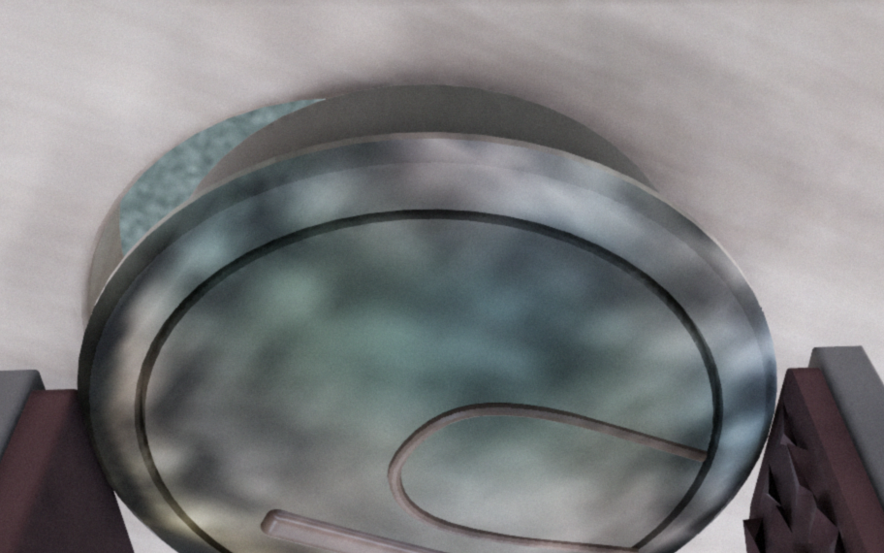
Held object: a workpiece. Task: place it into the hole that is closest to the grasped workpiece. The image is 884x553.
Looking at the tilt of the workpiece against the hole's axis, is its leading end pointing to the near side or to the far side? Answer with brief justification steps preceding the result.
If it were straight, the workpiece would be seen about 35° from end-on
It's seen about 41° from end-on
Its rear end leans 41 - 35 = 6° to the far side, so its leading end points to the near side
So: near side
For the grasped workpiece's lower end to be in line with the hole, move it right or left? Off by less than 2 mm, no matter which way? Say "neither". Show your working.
Leading end at (429, 313), hole at (346, 334)
Gap along the axis ≈ 5.8 mm
Pushed straight in, it lands at (425, 275)
Its miss has a component of 80.9 px right
Scale that way ≈ 11.41 px/mm
Offset = 80.9 / 11.41 = 7.1 mm
So: left
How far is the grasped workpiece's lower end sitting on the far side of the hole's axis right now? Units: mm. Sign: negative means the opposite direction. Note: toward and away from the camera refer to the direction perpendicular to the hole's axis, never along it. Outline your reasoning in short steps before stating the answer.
Leading end at (429, 313), hole at (346, 334)
Gap along the axis ≈ 5.8 mm
Pushed straight in, it lands at (425, 275)
Its miss has a component of 55.7 px to the near side
Scale that way ≈ 9.35 px/mm
Offset = 55.7 / 9.35 = 6.0 mm
So: -6.0
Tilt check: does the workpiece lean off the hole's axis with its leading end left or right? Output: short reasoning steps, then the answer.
Leading end at (429, 313)
10 mm back along its center line: (429, 401)
If it were straight, that would be at (437, 391)
The difference has a component of 8.1 px left
At about 13.41 px/mm, that's 8.1 / 13.41 = 0.6 mm
Its rear end leans asin(0.6 / 10) = 3° that way, so its leading end points right
So: right
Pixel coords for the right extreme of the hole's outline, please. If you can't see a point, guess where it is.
(595, 323)
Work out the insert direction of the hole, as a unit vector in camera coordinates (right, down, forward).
[-0.10, -0.57, 0.81]
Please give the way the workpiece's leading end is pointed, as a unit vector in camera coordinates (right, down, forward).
[-0.03, -0.66, 0.75]
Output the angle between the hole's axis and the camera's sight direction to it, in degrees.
36°
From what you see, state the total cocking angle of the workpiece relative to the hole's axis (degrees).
7°
